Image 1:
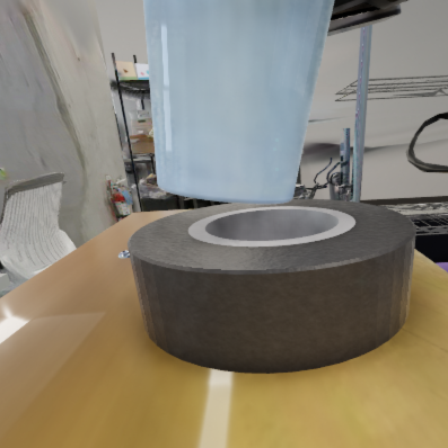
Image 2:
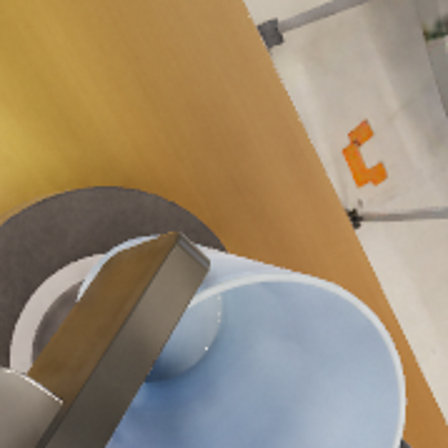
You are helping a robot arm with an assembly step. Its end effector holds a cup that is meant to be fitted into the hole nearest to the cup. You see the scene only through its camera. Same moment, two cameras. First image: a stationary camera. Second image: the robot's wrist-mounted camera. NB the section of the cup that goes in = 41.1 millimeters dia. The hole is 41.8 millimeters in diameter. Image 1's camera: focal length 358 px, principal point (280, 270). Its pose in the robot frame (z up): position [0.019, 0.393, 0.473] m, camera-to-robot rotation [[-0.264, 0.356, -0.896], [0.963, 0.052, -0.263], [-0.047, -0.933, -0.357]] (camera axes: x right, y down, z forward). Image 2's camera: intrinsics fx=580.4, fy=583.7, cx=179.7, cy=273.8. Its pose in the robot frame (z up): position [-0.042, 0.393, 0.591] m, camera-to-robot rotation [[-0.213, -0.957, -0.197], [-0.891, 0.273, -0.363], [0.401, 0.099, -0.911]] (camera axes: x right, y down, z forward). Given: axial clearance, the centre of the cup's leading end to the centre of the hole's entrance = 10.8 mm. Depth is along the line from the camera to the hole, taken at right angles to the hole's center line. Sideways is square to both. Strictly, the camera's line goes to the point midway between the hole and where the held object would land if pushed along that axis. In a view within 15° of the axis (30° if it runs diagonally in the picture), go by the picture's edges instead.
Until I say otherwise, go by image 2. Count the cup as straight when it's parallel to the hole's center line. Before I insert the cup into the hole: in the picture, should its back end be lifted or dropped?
Lifted

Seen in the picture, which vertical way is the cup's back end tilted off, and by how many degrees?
Down, 9°

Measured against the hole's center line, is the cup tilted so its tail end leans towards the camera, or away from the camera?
towards

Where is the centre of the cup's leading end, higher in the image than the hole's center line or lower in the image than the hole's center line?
higher

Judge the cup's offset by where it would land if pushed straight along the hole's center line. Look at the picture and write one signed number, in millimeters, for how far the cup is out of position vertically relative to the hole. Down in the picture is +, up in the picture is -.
-14.1 mm
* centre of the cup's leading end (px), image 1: (227, 193)
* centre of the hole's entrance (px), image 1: (272, 222)
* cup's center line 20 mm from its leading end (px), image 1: (232, 118)
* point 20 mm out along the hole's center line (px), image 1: (268, 156)
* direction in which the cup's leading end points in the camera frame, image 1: [-0.11, 0.94, 0.31]
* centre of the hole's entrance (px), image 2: (111, 352)
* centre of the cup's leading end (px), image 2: (151, 311)
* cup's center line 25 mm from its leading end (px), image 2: (180, 344)
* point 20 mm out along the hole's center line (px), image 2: (137, 371)
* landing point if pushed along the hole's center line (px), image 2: (137, 304)
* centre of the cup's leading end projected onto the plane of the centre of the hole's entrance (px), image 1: (230, 229)
